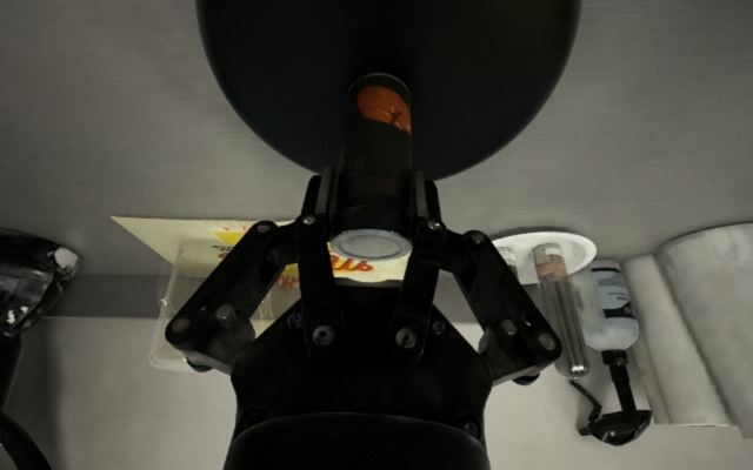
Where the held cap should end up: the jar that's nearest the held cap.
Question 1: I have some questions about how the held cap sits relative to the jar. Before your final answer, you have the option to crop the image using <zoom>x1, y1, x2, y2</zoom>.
<zoom>280, 150, 420, 290</zoom>
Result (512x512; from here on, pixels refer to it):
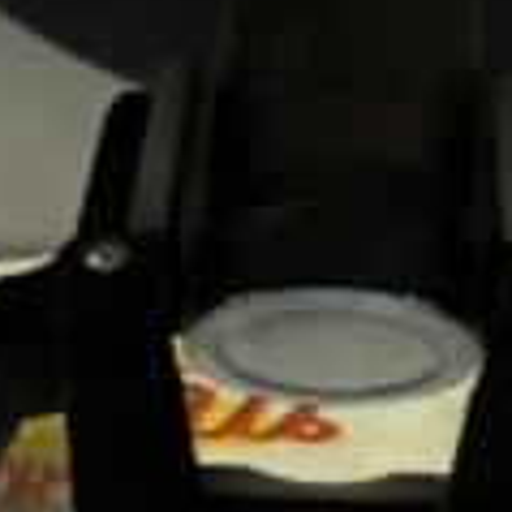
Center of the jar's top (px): x=341, y=237
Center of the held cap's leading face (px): x=334, y=270
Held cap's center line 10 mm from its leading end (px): x=332, y=337
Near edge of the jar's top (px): x=345, y=152
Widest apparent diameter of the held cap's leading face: 293 px
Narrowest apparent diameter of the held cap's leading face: 125 px
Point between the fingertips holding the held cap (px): x=341, y=102
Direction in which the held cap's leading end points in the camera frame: [0.02, -0.92, 0.40]
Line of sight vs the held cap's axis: 65°
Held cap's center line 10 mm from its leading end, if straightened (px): x=332, y=334
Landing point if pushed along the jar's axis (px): x=336, y=228
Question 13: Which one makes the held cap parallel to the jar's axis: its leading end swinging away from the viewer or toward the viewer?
Away
